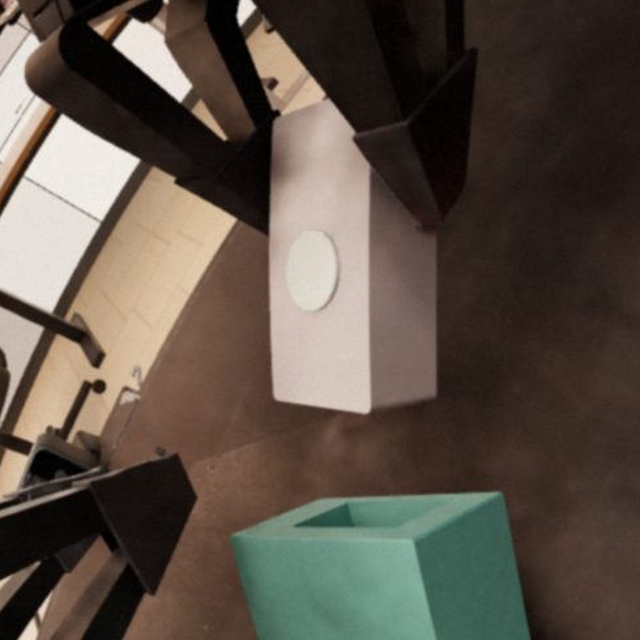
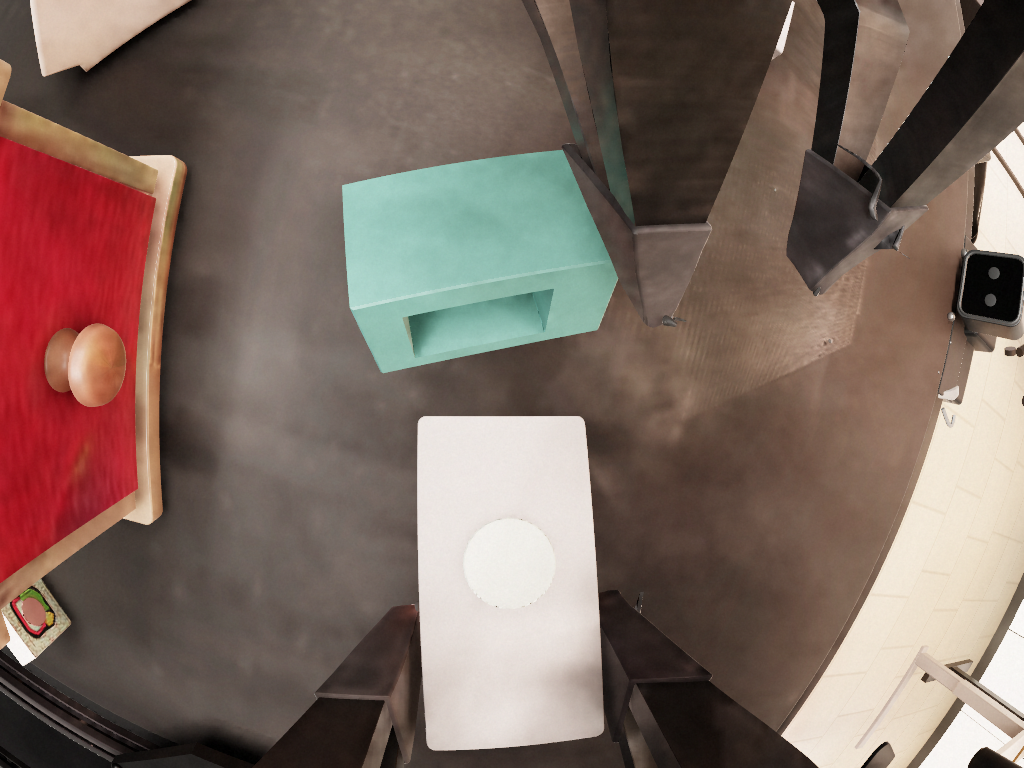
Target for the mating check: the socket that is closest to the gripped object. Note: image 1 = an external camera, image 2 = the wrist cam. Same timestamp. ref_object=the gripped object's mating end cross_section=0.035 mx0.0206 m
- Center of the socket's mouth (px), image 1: (369, 513)
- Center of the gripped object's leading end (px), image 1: (352, 400)
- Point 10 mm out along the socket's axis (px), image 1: (360, 472)
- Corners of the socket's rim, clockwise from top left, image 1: (289, 526), (348, 502), (454, 498), (397, 527)
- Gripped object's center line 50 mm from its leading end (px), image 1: (350, 184)
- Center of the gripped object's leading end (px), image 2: (497, 429)
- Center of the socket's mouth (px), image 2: (479, 325)
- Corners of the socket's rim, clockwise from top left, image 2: (402, 317), (554, 288), (544, 332), (415, 358)
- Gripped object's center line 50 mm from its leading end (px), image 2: (507, 654)
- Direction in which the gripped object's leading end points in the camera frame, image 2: [-0.04, -0.93, 0.36]
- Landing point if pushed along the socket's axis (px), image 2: (472, 326)
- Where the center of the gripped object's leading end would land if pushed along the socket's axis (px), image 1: (375, 513)
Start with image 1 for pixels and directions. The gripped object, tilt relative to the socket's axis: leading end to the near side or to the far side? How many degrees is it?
Far side, 7°
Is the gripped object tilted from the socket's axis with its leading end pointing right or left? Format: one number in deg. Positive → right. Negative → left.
-9
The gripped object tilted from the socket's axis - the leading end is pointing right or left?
Left
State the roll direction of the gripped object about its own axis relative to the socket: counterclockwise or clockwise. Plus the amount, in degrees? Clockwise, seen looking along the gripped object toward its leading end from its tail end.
Clockwise, 5°
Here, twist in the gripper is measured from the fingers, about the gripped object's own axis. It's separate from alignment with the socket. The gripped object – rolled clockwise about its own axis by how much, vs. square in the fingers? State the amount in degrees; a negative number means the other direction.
7
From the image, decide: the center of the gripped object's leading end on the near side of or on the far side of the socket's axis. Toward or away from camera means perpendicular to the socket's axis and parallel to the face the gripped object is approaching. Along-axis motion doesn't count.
Near side
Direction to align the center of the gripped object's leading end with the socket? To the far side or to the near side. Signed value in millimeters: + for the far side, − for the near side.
1
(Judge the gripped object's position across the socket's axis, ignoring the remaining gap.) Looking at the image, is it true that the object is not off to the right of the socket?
No
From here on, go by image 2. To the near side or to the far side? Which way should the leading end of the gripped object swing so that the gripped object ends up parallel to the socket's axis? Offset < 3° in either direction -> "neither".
neither
